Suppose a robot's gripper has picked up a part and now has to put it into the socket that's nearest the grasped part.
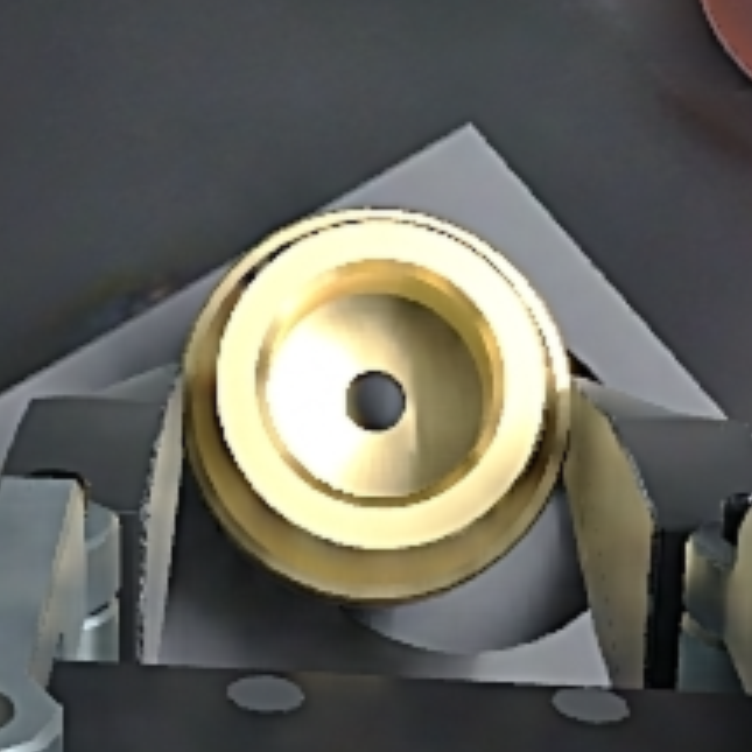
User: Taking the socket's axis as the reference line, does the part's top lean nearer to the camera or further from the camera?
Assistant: Nearer
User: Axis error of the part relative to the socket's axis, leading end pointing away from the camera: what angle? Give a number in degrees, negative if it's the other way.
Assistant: 18
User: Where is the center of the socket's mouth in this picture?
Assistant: x=456, y=472
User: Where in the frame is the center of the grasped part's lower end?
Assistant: x=369, y=418
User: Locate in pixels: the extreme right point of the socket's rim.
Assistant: x=641, y=512
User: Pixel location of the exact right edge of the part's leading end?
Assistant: x=553, y=458
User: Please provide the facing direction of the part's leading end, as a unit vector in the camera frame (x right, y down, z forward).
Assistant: [0.00, 0.27, 0.96]
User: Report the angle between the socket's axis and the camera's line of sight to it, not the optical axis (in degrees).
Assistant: 25°
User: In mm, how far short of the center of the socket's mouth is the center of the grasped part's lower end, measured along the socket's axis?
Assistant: 9 mm
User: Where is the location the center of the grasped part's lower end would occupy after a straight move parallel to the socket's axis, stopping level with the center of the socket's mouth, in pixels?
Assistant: x=364, y=454
